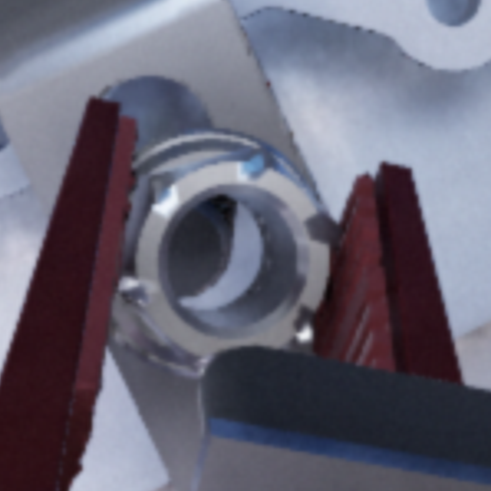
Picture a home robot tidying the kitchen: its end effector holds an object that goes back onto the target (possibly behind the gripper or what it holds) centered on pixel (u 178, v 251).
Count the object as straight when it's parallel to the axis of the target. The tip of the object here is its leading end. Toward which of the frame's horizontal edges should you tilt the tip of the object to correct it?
Toward the top edge
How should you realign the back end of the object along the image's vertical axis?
Tilt it down
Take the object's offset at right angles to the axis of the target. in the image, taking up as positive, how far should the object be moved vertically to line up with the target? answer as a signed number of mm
-2.2 mm
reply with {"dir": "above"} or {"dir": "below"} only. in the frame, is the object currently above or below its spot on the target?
{"dir": "above"}
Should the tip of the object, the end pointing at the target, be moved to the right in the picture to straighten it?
Yes
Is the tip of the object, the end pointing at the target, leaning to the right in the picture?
No
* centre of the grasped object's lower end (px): [205, 250]
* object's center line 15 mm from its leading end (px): [221, 255]
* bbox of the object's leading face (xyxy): [82, 129, 322, 374]
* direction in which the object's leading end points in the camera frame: [-0.23, 0.14, 0.96]
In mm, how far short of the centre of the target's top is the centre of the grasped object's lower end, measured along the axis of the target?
Unclear from nearly end-on: roughly 0 to 20 mm. A look from the side would help.
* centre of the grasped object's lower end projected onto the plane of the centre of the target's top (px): [208, 235]
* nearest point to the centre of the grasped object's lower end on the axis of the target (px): [173, 267]
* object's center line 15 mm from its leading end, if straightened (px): [200, 274]
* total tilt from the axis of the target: 13 deg
